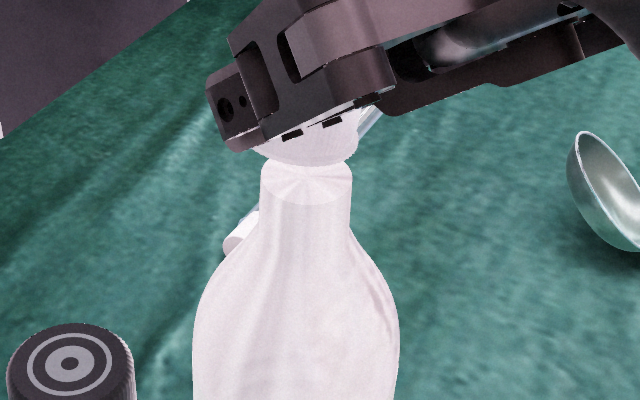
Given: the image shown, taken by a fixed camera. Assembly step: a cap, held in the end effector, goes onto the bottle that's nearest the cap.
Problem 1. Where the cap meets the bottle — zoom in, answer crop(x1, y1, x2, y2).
crop(220, 60, 420, 260)
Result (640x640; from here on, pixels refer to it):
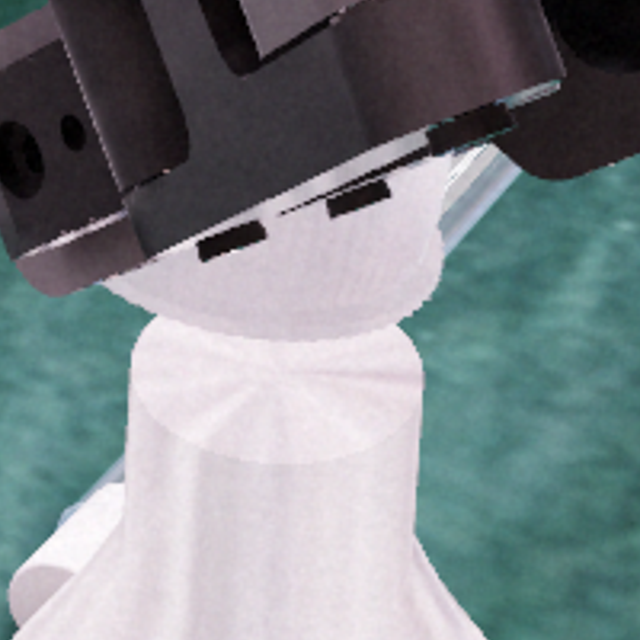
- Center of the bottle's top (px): (277, 368)
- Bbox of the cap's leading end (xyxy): [51, 132, 440, 342]
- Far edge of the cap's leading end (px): (249, 136)
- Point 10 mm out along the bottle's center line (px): (281, 277)
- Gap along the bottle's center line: 11.6 mm
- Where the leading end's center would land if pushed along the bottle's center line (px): (242, 338)
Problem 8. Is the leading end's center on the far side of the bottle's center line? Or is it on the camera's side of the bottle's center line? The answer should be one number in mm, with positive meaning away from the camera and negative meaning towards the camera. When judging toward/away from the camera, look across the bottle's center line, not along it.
4.2
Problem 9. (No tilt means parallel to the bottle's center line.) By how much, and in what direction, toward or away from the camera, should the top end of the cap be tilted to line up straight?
5° toward the camera
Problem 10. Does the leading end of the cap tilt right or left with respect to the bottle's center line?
Left
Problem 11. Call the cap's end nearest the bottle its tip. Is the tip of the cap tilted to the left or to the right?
The tip is tilted to the left.
